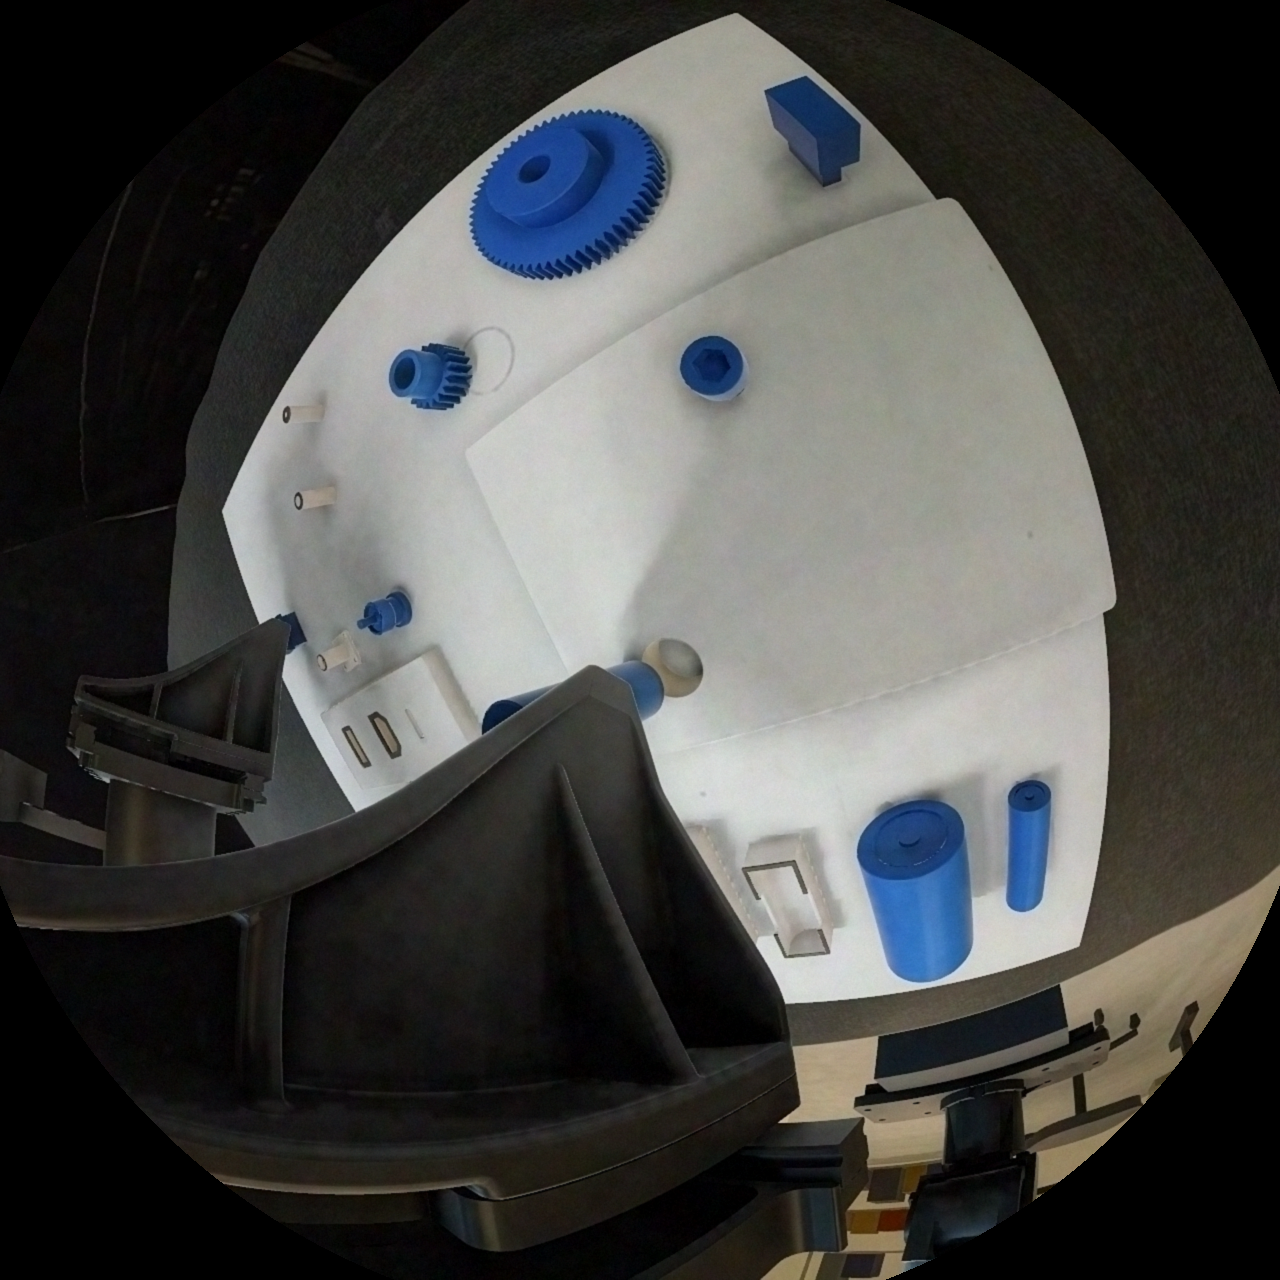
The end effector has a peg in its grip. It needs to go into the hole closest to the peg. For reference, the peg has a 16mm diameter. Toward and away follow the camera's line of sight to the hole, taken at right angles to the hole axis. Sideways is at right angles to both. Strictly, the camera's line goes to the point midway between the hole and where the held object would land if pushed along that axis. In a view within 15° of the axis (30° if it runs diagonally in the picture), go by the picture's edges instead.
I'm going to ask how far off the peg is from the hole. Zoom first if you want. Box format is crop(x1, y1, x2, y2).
crop(550, 570, 730, 750)
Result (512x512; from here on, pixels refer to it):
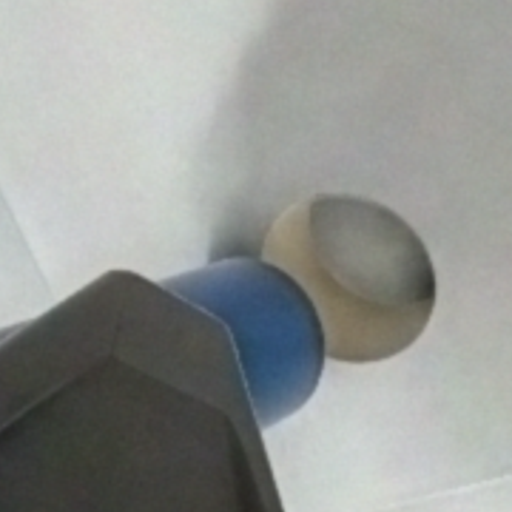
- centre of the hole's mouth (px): (346, 280)
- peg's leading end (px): (250, 340)
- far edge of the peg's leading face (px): (202, 395)
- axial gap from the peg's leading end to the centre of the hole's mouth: 4 mm
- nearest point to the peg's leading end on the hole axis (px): (334, 296)
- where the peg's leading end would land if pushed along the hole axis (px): (263, 325)

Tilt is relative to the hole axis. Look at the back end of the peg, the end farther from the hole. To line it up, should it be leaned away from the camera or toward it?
Away

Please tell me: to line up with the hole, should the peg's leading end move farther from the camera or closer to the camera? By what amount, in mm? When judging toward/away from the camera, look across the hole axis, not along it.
closer, 10 mm

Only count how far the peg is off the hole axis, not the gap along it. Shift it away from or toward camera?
Toward

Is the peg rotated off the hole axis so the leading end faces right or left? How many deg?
right, 12.7°

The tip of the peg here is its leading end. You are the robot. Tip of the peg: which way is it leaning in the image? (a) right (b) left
a
